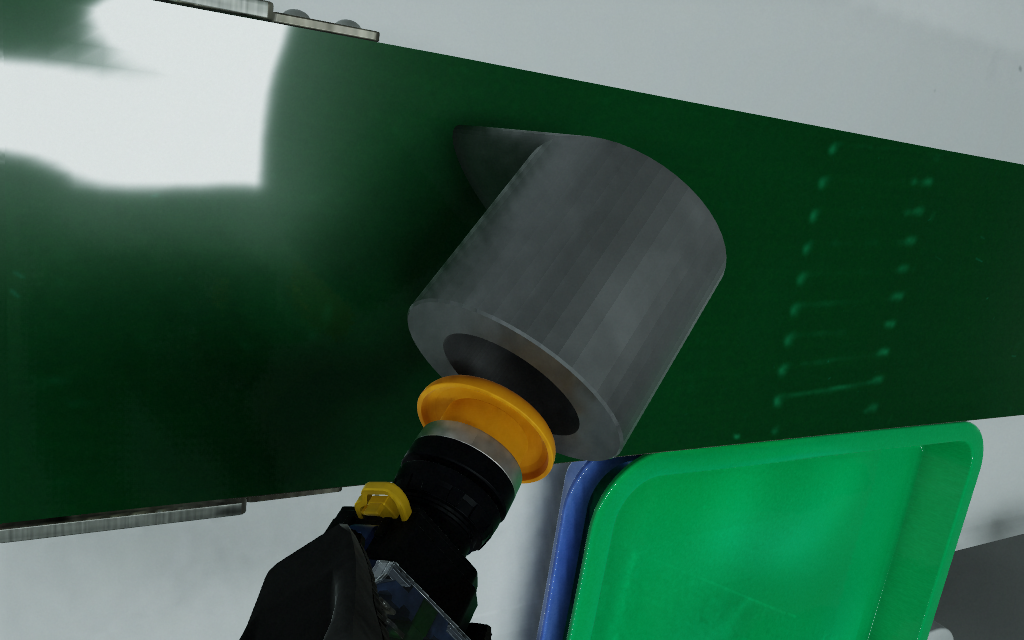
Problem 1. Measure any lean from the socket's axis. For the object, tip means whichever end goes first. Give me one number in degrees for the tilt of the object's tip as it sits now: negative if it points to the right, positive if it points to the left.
+4.7°

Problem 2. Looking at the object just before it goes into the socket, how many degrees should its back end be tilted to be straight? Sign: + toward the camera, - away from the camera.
-15.3°

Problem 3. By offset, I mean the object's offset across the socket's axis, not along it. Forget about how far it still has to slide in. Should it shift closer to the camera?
Yes

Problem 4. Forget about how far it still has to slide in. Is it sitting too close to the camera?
No

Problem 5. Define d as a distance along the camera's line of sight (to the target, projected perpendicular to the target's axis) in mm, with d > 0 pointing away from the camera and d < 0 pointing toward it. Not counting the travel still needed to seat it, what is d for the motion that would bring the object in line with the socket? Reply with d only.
-15.3
